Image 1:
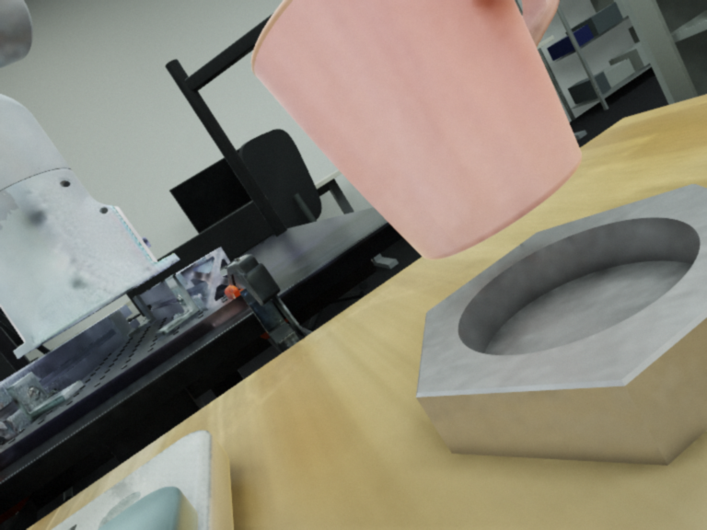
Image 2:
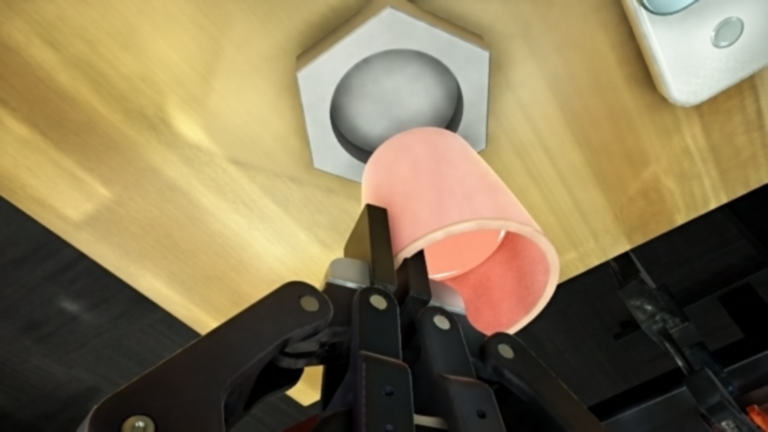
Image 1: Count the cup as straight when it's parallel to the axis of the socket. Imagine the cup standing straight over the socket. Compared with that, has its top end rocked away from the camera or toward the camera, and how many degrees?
Away from the camera, 2.7 degrees.

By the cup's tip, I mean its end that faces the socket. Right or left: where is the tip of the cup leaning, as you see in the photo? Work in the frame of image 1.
right

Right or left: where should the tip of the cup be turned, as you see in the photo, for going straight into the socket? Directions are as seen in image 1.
left

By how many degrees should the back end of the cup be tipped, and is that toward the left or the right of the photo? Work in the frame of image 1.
5.1°, toward the right.

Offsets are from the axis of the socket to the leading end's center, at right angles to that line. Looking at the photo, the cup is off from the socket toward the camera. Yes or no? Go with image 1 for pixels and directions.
No

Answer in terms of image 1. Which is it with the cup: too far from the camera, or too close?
Too far from the camera, 20 mm.

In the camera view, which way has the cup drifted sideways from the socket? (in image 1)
To the left

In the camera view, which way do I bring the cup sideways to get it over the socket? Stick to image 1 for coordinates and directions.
To the right

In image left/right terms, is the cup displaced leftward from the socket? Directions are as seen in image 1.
Yes
